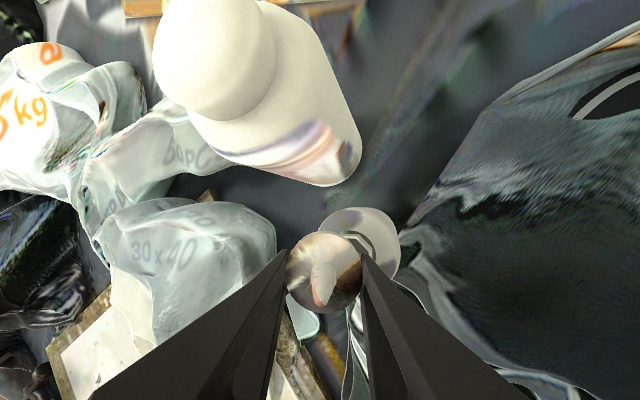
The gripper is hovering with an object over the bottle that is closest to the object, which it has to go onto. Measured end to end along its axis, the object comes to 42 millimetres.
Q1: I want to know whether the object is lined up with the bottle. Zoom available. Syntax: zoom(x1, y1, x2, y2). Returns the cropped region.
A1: zoom(220, 170, 390, 340)
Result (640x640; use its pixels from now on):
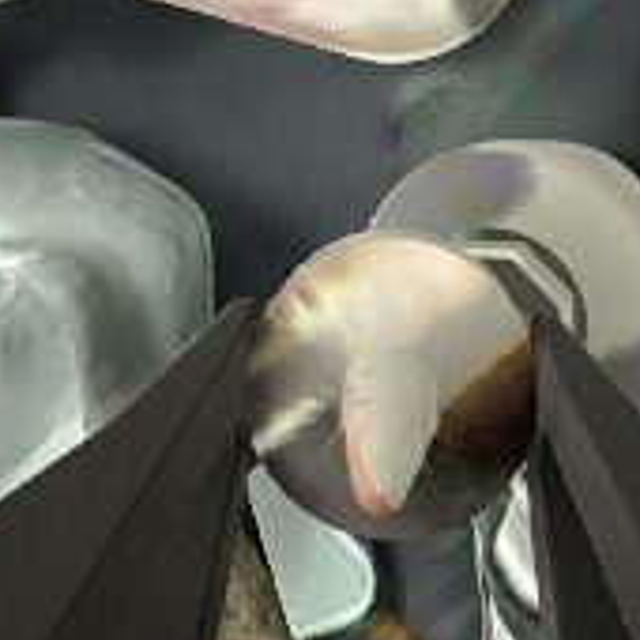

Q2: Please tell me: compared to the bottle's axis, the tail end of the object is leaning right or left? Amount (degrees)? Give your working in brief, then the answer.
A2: Leading end at [392, 360]
30 mm back along its center line: [384, 443]
If it were straight, that would be at [311, 435]
The difference has a component of 70.2 px right
At about 9.1 px/mm, that's 70.2 / 9.1 = 7.7 mm
Its tail end leans asin(7.7 / 30) = 15° that way, so its leading end points left
=> Right, 15°

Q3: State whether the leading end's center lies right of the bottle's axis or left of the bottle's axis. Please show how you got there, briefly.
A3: Leading end at [392, 360], bottle at [480, 336]
Gap along the axis ≈ 27.5 mm
Pushed straight on, it lands at [438, 319]
Its miss has a component of 41.8 px left
Scale that way ≈ 5.78 px/mm
Offset = 41.8 / 5.78 = 7.2 mm
=> Left

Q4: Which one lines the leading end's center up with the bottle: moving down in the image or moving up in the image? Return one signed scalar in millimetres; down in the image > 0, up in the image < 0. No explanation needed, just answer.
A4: 2.4
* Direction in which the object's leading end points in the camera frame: [0.05, 0.02, 1.00]
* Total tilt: 15°
